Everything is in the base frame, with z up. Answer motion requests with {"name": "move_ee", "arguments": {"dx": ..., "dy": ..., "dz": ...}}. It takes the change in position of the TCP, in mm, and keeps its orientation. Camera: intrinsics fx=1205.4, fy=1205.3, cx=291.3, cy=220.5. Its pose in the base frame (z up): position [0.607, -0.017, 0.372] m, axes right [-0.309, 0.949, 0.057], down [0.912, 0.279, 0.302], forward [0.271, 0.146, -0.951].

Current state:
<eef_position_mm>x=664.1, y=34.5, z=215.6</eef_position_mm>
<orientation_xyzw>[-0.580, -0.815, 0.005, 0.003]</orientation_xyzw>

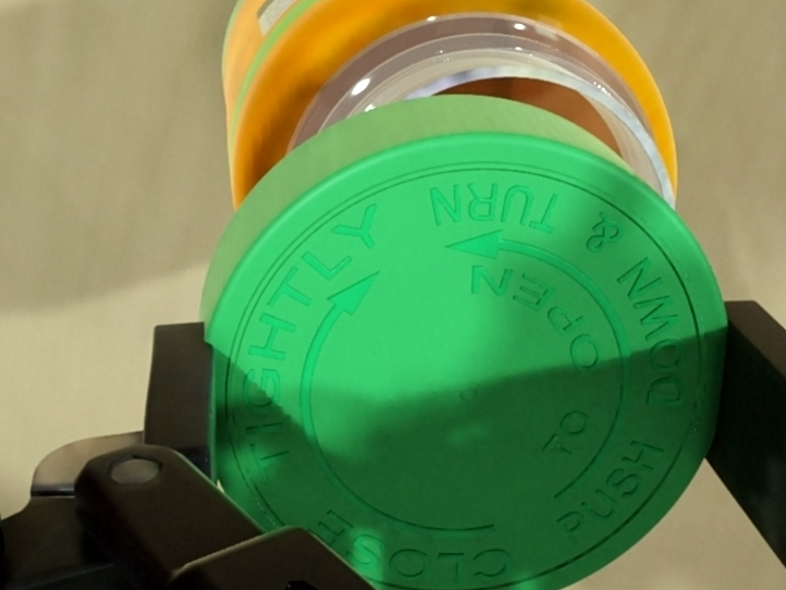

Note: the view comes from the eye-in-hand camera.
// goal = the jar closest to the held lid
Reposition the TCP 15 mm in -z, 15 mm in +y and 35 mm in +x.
{"name": "move_ee", "arguments": {"dx": 35.0, "dy": 15.0, "dz": -15.0}}
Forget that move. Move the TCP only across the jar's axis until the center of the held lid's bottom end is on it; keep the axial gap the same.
{"name": "move_ee", "arguments": {"dx": -6.2, "dy": 14.7, "dz": 0.0}}
